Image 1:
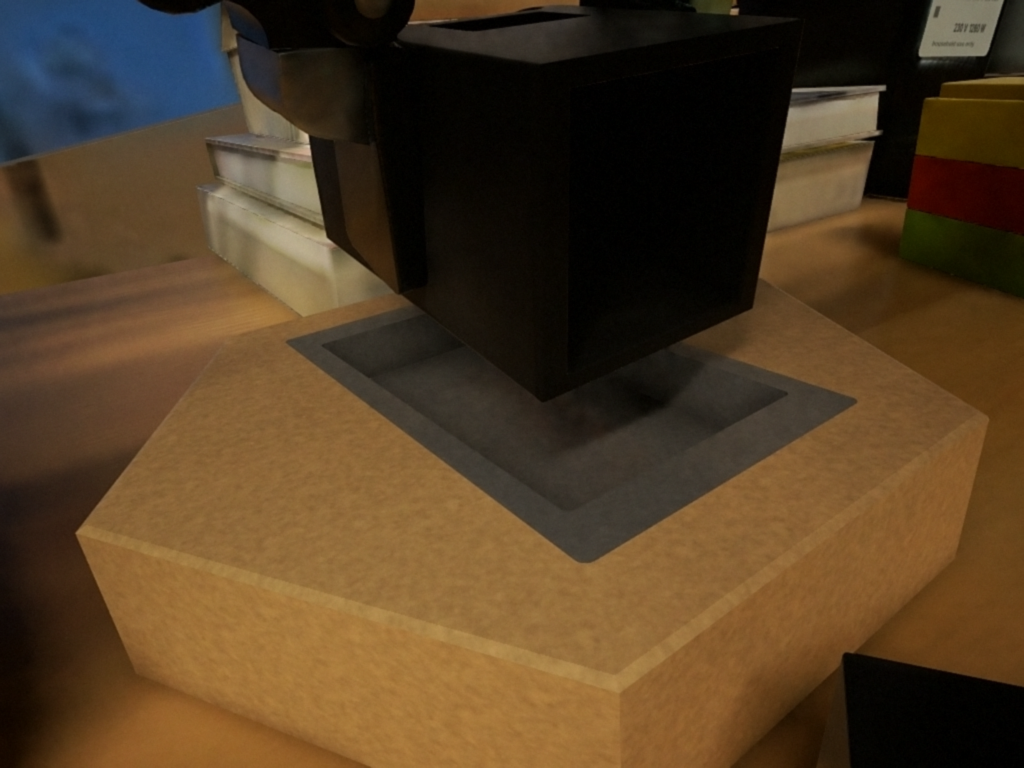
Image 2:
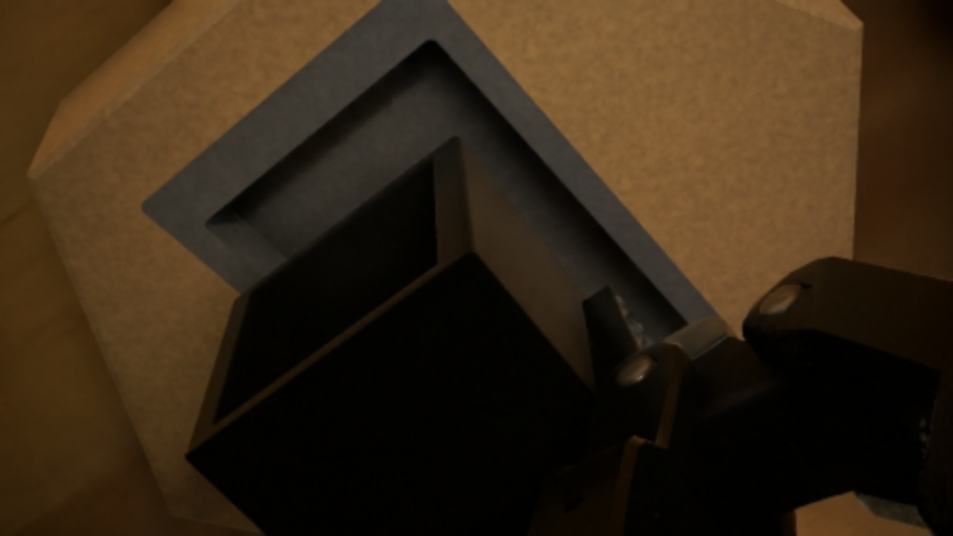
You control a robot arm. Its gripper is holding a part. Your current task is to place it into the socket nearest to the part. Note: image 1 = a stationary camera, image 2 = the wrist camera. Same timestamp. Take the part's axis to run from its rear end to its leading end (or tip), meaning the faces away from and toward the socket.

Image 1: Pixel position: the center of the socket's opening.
(520, 365)
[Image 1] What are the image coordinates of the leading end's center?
(510, 268)
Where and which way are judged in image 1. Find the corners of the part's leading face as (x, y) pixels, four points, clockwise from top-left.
(325, 239), (494, 194), (757, 308), (540, 405)
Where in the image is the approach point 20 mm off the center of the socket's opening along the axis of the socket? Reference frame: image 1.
(512, 264)
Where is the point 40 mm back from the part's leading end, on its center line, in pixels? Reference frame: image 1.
(497, 40)
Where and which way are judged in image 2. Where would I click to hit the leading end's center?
(497, 396)
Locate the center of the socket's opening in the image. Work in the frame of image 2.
(480, 298)
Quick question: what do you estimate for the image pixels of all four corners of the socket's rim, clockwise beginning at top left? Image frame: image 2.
(200, 223), (432, 36), (724, 363), (517, 496)
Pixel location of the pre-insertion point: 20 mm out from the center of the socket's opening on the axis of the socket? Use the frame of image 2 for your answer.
(493, 369)
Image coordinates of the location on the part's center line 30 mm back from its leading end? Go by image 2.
(514, 507)
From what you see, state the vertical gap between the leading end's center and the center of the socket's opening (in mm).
17 mm
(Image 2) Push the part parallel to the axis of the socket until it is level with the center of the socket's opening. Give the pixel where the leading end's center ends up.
(485, 335)
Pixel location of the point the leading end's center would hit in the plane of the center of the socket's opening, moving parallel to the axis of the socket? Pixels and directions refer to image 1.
(517, 349)
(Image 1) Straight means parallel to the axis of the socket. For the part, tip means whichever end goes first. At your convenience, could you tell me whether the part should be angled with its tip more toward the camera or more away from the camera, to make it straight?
Toward
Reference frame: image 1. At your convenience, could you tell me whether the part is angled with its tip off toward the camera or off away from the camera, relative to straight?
Away
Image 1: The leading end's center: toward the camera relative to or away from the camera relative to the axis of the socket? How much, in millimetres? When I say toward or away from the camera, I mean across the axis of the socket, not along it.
away, 8 mm
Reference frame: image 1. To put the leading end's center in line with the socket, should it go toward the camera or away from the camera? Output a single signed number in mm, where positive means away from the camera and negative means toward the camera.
-8
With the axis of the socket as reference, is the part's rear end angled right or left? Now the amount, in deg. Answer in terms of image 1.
right, 1 degree
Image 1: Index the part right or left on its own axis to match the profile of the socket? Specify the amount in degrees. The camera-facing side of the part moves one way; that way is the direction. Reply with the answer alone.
right, 3 degrees
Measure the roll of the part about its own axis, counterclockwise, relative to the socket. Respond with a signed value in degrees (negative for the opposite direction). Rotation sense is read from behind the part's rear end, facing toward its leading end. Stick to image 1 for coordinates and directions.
-3
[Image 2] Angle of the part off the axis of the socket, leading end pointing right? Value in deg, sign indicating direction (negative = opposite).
1
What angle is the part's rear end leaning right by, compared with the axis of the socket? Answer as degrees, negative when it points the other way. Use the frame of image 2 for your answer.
-1
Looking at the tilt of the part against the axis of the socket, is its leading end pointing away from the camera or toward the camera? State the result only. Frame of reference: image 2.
away
